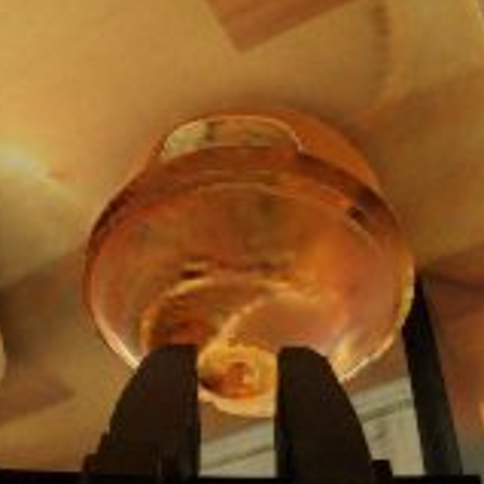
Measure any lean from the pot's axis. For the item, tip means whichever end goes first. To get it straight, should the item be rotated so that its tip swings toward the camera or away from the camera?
Away from the camera
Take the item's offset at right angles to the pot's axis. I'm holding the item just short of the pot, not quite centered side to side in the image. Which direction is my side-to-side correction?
Rightward.
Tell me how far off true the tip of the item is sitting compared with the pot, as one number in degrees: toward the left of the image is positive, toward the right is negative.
2°
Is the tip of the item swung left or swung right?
It's swung left.
